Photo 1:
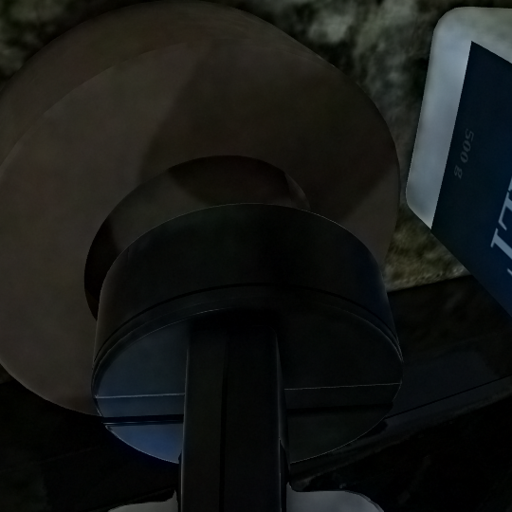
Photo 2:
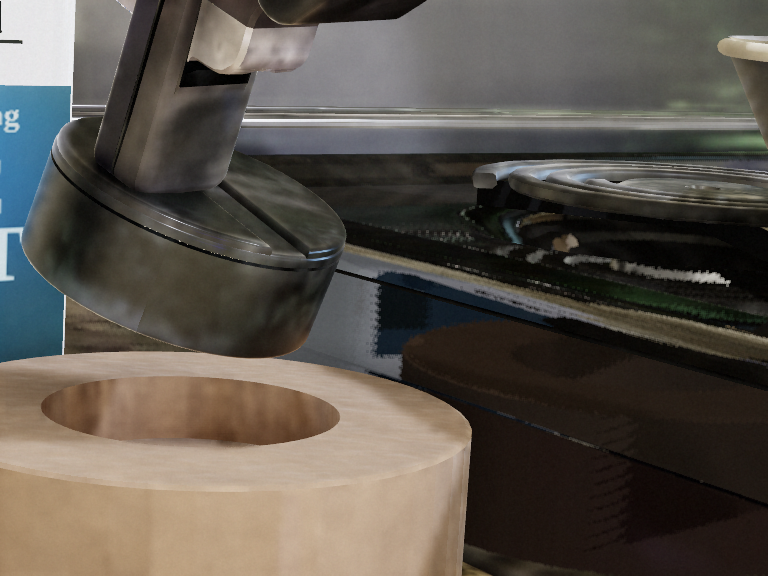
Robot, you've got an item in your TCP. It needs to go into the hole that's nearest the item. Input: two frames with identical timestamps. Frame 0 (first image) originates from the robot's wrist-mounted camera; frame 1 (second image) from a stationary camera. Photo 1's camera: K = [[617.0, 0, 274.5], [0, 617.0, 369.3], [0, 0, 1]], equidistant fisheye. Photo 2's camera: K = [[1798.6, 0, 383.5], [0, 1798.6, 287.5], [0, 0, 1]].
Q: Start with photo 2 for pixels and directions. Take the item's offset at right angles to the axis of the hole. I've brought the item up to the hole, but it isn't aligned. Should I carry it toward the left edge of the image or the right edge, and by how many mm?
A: The right edge, 5.8 mm
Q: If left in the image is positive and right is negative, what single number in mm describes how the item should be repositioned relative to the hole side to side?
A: -5.8 mm
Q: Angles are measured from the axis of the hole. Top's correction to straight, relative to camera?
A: 11° away from the camera.
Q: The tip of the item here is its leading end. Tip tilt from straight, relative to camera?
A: 11° away from the camera.
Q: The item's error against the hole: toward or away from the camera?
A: Toward
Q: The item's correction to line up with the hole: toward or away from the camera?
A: Away
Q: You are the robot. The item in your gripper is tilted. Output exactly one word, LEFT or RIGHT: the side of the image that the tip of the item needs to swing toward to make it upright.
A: RIGHT
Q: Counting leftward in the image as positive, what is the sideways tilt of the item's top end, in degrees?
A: -17°
